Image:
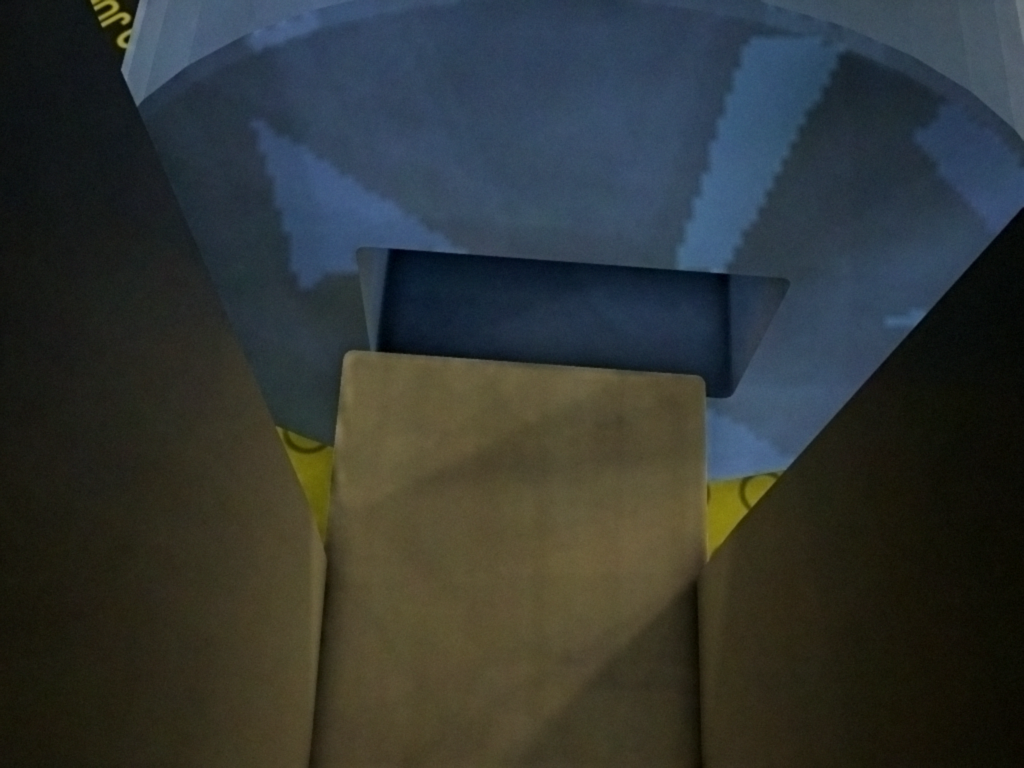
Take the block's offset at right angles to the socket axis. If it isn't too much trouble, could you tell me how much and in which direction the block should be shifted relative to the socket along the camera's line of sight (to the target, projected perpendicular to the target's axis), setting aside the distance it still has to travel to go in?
0.6 mm away from the camera
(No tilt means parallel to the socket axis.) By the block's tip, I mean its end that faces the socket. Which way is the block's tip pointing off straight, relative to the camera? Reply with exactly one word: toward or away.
toward
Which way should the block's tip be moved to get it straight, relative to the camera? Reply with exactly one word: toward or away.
away
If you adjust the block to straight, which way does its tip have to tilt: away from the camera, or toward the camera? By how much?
Away from the camera, 5.5 degrees
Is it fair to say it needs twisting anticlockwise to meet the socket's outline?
Yes
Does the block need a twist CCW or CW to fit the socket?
It needs a 2.6° twist CCW.
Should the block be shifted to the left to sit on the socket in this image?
No
